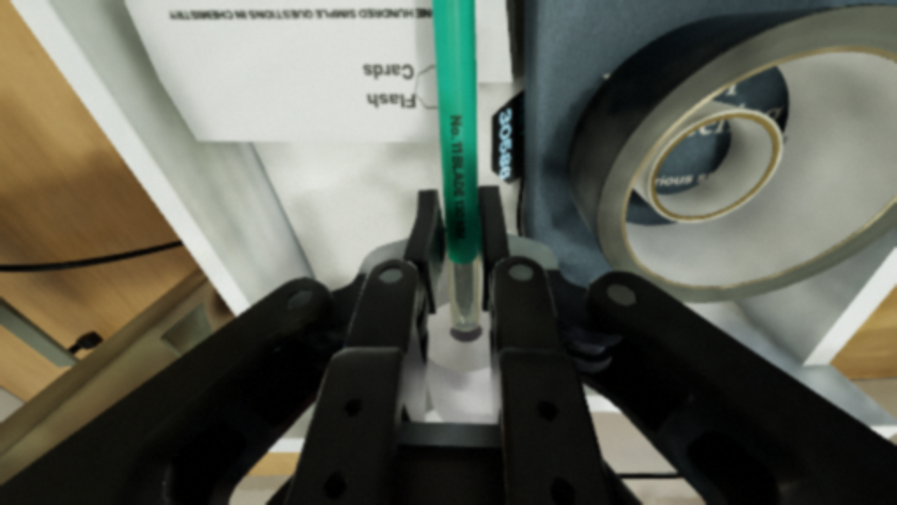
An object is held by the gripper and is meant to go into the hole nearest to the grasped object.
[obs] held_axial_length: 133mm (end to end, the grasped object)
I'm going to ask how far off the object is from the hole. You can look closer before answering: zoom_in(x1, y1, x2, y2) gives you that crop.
zoom_in(390, 230, 570, 410)
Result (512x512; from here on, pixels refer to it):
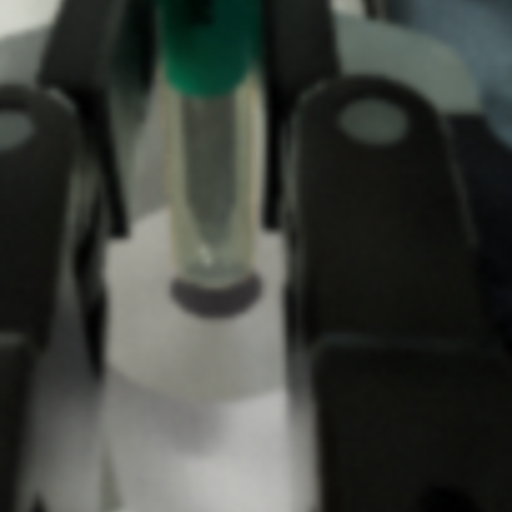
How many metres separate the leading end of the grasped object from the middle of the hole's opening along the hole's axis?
0.005 m
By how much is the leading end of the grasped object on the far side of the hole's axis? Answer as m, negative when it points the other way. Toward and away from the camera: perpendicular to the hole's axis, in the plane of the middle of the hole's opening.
-0.002
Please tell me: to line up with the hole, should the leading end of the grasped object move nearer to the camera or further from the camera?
Further
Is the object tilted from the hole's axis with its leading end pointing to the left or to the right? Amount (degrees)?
Left, 2°
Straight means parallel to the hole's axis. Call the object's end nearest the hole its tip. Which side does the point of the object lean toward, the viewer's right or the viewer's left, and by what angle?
The viewer's left, 2°
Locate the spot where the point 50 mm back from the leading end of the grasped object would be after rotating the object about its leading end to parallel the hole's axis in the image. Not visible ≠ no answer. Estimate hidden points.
[194, 20]
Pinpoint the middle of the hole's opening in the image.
[216, 287]
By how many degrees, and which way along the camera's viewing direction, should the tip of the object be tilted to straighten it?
6° toward the camera
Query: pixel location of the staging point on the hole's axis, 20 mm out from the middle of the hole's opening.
[209, 200]
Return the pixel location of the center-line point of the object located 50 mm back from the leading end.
[206, 39]
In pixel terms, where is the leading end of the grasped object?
[214, 277]
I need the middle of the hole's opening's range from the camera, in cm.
15.4 cm
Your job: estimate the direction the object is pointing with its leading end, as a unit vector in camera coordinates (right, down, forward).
[0.06, 0.79, 0.62]
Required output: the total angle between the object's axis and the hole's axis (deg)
6°
